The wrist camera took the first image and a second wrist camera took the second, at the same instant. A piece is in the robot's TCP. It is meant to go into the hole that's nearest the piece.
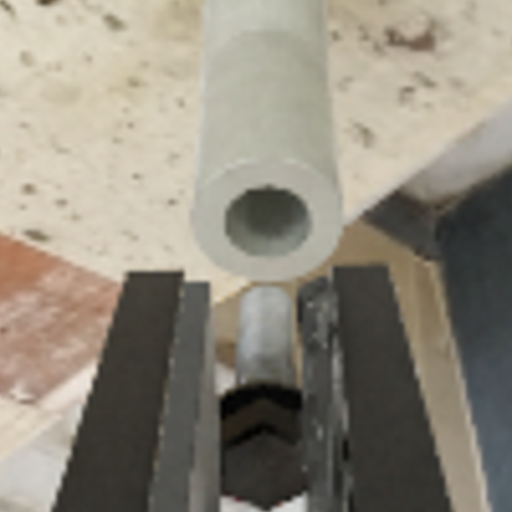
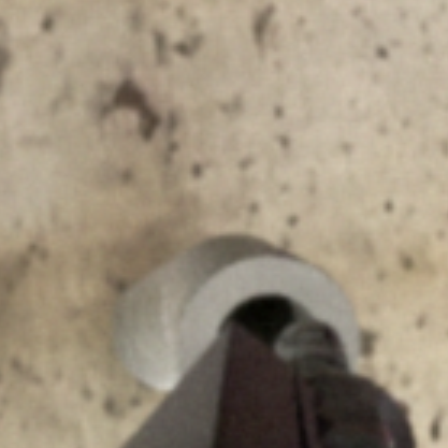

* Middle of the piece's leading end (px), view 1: [266, 309]
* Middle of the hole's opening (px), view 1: [267, 223]
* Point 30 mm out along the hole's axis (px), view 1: [269, 356]
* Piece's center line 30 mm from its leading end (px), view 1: [265, 434]
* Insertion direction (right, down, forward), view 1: [-0.01, -0.54, 0.84]
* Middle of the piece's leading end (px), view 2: [308, 352]
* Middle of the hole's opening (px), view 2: [269, 347]
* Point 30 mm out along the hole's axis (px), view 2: [309, 392]
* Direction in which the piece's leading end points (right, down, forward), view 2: [-0.04, -0.07, 1.00]
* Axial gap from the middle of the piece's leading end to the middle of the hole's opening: 17.1 mm
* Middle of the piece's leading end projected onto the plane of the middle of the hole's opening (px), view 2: [286, 331]
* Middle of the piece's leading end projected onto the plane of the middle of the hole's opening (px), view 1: [265, 238]

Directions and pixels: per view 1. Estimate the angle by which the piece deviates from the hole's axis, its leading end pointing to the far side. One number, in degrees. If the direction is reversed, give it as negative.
+10.4

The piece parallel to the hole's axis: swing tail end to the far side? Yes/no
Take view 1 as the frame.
Yes

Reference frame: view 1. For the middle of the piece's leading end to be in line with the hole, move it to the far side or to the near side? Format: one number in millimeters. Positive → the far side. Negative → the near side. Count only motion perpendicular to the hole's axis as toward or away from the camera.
-2.9

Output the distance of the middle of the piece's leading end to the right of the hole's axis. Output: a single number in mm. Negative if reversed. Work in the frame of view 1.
-0.3

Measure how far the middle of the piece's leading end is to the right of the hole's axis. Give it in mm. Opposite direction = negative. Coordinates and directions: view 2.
+2.1

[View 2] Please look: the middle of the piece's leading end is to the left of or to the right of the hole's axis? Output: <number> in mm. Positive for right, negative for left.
+2.1
